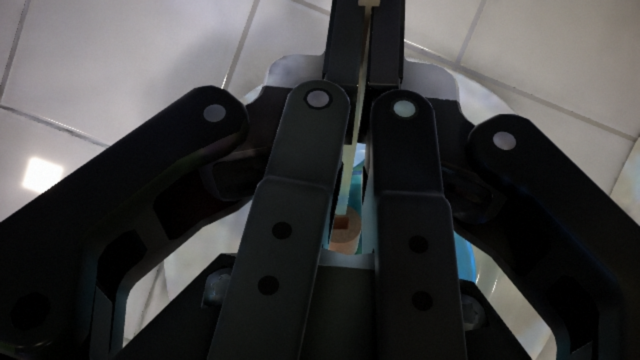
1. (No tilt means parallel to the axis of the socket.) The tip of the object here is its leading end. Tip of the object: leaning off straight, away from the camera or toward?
Away
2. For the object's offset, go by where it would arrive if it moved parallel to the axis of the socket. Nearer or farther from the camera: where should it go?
nearer
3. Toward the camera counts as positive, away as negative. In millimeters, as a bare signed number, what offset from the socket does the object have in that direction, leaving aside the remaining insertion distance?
-2
